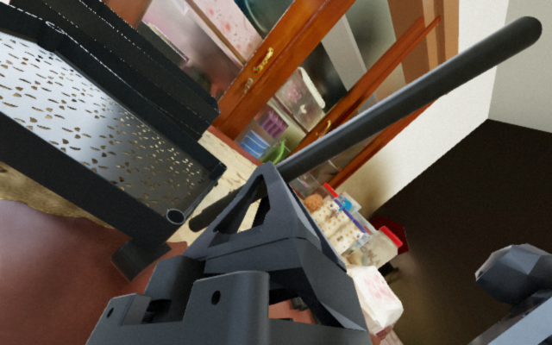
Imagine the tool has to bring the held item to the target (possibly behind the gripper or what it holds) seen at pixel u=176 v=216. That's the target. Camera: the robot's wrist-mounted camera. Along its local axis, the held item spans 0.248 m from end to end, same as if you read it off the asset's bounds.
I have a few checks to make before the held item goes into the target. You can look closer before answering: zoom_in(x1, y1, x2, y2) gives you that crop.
zoom_in(130, 160, 230, 260)
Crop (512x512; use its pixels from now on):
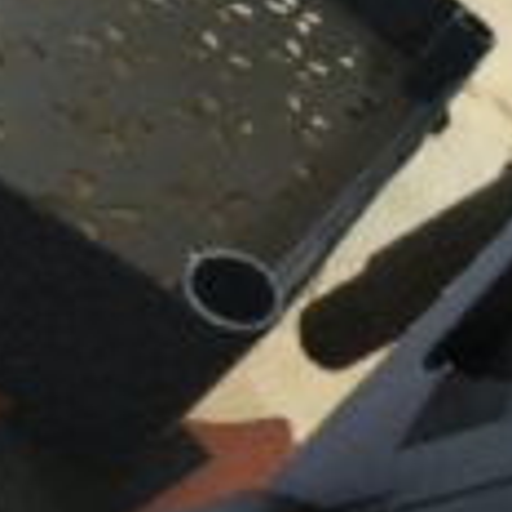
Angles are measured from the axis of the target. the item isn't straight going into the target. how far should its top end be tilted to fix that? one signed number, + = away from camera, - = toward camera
+6.8°
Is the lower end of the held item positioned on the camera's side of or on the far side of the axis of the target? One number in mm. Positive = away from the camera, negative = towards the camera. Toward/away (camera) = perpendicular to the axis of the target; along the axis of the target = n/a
0
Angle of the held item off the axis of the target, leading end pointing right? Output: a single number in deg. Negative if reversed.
-13.1
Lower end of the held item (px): [328, 335]
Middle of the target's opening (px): [235, 289]
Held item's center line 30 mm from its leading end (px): [455, 260]
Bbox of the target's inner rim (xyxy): [193, 257, 274, 322]
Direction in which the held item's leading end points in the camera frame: [-0.83, 0.50, 0.25]
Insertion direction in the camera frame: [-0.69, 0.70, 0.19]
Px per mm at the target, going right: 6.0
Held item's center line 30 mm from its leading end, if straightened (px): [434, 221]
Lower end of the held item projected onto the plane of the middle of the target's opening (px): [317, 347]
